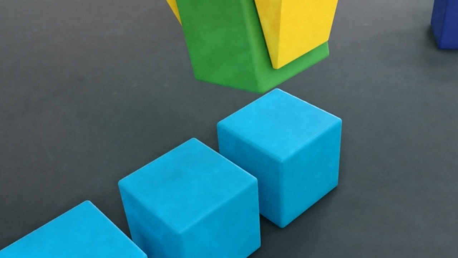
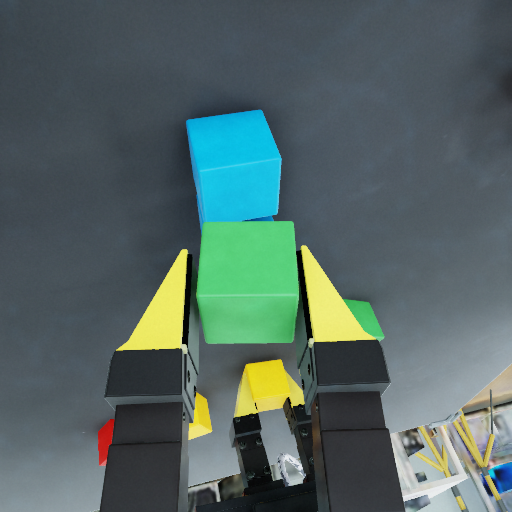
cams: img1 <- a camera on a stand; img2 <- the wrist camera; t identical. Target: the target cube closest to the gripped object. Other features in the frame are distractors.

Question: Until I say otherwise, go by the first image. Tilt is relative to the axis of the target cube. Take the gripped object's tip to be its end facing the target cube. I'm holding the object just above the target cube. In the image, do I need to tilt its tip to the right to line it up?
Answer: No

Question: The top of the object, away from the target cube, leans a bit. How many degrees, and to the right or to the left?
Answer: 9° to the left

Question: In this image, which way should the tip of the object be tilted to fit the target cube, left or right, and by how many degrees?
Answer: Left, 9 degrees

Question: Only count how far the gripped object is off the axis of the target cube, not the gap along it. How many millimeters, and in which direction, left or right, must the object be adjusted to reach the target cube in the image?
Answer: 5 mm, right

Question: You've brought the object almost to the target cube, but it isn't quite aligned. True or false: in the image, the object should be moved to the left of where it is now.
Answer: False

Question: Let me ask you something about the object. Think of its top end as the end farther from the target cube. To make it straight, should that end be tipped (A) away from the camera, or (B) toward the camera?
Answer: B

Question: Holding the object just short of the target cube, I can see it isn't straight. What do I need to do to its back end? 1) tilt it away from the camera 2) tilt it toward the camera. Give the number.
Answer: 2

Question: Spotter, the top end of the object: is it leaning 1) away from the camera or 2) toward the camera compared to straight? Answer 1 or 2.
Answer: 1

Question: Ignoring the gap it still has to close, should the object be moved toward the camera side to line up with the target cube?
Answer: No

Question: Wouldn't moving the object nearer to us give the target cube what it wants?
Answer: No

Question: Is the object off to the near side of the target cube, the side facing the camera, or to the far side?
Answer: near
